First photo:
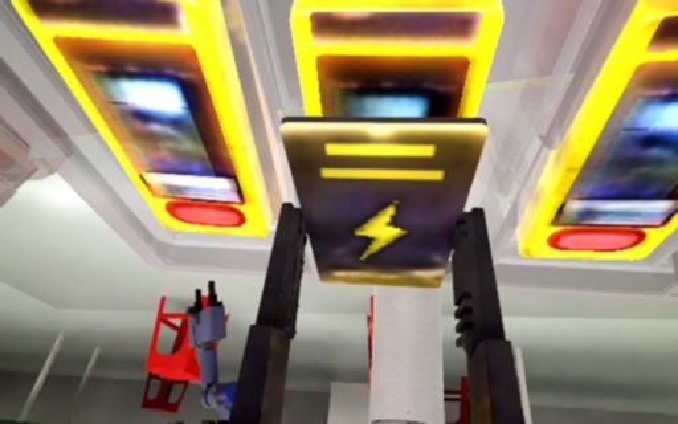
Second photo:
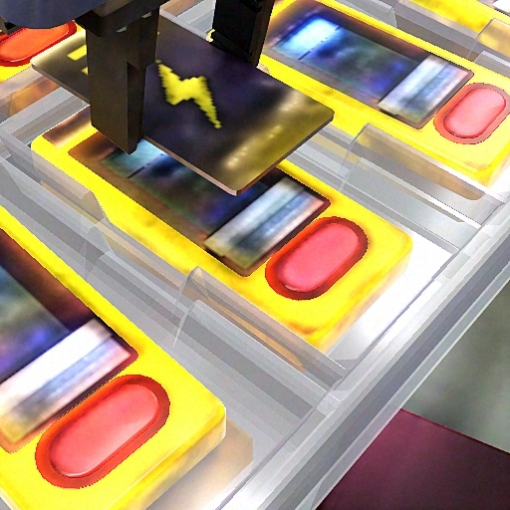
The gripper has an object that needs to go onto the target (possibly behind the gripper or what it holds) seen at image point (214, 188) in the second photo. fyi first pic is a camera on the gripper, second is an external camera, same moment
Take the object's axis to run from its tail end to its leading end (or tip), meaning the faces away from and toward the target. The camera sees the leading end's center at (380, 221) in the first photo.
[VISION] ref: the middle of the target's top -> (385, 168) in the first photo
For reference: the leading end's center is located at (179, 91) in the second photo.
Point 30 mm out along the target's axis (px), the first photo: (382, 233)
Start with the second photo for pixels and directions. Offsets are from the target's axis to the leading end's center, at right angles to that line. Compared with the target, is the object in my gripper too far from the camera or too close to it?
It's too far from the camera.
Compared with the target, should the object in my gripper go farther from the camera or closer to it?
It should go closer to the camera.
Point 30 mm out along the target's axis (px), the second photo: (215, 120)
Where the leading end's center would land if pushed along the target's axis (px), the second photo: (182, 169)
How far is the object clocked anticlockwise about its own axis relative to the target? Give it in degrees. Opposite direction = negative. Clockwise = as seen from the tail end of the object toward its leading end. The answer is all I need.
1.1
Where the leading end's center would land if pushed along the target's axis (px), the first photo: (384, 143)
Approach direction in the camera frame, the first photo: [0.10, -0.82, 0.56]
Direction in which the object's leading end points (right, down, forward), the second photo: [-0.05, 0.65, 0.75]
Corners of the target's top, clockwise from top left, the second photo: (24, 142), (142, 68), (420, 238), (310, 346)
